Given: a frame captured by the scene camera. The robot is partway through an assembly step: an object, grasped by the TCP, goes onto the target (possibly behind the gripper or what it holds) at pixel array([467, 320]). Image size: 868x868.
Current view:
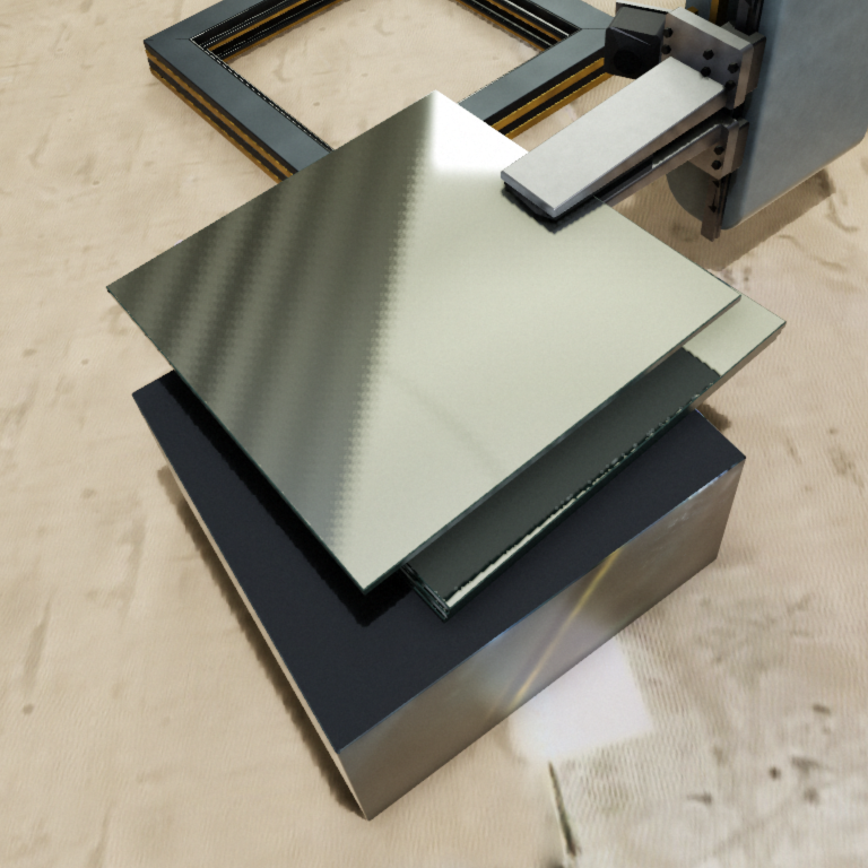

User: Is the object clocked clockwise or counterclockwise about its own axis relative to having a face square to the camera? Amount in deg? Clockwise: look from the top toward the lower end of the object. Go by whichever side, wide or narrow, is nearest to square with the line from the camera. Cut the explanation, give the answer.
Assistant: 32 deg counterclockwise
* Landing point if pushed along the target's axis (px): [412, 332]
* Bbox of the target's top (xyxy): [173, 123, 788, 610]
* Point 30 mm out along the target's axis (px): [462, 264]
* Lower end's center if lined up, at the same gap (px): [464, 283]
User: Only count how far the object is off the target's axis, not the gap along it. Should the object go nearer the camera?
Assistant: No
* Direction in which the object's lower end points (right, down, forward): [0.12, 0.64, 0.76]
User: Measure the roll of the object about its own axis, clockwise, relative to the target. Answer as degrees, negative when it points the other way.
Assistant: 1
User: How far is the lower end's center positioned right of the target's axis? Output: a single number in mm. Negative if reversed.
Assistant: -20.5
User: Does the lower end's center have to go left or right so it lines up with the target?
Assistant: Right
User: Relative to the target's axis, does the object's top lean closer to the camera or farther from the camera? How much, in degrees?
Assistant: 0 deg
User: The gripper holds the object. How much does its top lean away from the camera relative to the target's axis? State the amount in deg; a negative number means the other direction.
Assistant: 0
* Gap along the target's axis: 20.5 mm
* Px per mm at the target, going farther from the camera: 2.1
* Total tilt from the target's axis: 0 deg
